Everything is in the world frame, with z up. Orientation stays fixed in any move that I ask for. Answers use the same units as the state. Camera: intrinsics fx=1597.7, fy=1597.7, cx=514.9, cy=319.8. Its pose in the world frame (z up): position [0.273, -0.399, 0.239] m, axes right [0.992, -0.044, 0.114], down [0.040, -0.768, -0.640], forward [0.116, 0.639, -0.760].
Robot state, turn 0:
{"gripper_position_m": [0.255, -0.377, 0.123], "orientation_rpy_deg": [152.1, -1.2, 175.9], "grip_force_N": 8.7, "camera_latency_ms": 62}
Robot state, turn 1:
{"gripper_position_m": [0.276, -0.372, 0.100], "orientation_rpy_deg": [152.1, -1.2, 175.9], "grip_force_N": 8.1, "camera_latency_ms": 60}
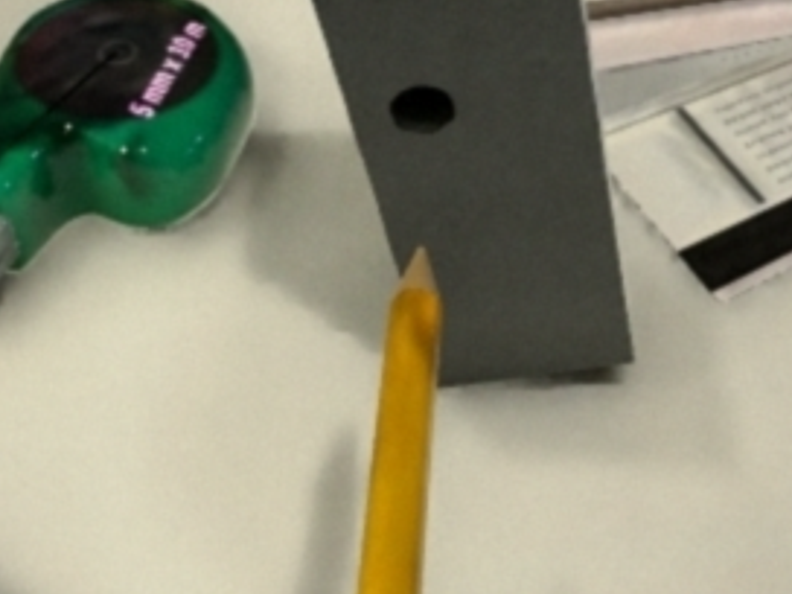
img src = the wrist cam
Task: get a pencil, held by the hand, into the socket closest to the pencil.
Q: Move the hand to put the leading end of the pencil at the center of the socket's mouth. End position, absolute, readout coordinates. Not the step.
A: [0.276, -0.345, 0.102]
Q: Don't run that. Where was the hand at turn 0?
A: [0.255, -0.377, 0.123]
